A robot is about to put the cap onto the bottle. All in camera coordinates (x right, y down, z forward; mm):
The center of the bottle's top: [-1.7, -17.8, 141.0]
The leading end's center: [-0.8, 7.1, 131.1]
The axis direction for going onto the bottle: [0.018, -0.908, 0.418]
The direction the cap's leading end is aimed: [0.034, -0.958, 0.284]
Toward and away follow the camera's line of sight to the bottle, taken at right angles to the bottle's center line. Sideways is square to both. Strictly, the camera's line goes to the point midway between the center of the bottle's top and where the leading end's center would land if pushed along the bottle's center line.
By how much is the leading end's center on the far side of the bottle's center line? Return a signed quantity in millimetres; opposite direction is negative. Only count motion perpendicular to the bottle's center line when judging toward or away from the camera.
1.4

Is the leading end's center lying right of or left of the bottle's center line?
Right

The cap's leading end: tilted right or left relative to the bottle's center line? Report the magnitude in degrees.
Right, 1°

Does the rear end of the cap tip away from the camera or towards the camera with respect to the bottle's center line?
Away
